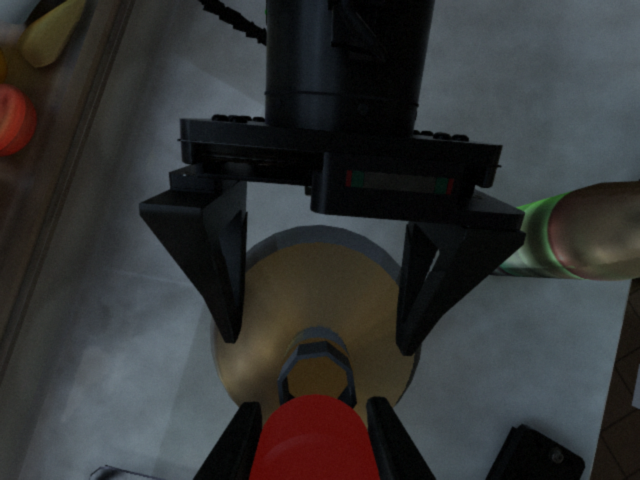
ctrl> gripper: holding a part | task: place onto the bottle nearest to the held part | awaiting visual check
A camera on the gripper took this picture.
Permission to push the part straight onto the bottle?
Not yet. Tilt the part's tail end 5° nearer to the camera, pivoting on its leading end. Move the part 11.0 mm nearer to the camera. Then push it straight on.
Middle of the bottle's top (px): (317, 392)
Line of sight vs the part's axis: 33°
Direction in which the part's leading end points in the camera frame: [-0.02, -0.01, 1.00]
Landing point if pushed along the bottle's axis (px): (314, 428)
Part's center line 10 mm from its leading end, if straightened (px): (314, 466)
